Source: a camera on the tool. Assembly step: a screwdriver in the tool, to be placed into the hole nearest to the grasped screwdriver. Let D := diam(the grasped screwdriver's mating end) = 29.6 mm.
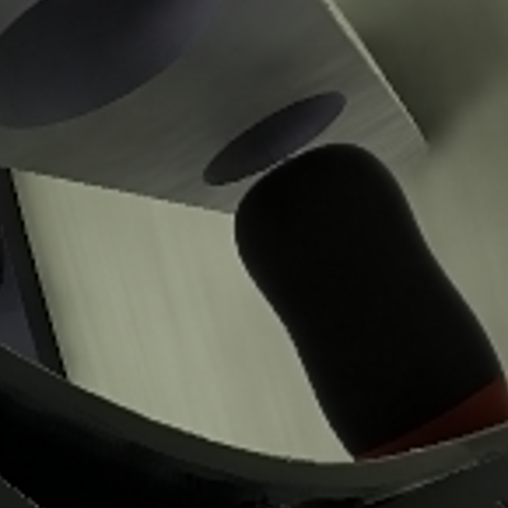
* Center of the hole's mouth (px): (275, 140)
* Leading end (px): (289, 167)
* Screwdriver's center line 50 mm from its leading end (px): (433, 425)
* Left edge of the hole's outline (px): (204, 183)
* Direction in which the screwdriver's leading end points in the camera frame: [-0.48, -0.86, 0.19]
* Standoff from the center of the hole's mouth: 0.78 cm
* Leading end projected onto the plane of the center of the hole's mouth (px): (266, 130)

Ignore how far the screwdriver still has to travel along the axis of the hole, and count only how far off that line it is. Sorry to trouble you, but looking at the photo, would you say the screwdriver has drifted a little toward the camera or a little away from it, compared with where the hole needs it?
toward

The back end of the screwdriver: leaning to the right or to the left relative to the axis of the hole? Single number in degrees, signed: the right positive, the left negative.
-1
